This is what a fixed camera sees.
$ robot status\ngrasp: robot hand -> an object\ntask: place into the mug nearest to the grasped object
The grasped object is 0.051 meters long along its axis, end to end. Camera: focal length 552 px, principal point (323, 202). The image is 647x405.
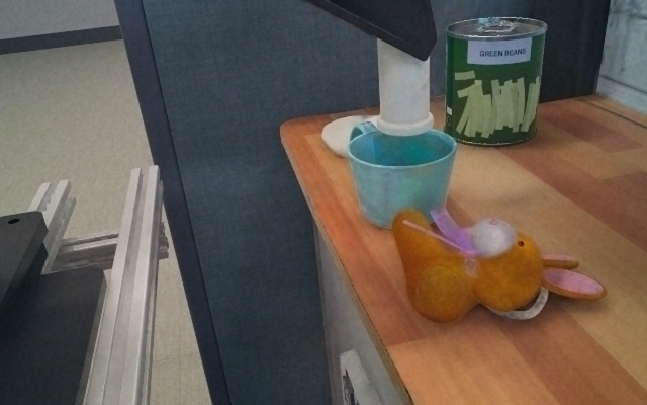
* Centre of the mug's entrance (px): (401, 144)
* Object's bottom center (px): (404, 126)
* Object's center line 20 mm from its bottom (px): (404, 89)
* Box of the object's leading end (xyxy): [376, 116, 433, 136]
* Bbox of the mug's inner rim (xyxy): [349, 127, 453, 166]
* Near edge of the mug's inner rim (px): (401, 166)
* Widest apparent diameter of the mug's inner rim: 104 px
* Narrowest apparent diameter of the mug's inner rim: 39 px
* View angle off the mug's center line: 68.1°
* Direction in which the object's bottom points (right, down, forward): [0.09, 0.87, 0.48]
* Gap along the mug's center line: 10 mm
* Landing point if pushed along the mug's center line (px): (405, 144)

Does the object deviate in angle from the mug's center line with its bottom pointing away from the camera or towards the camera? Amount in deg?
Away, 1.4°
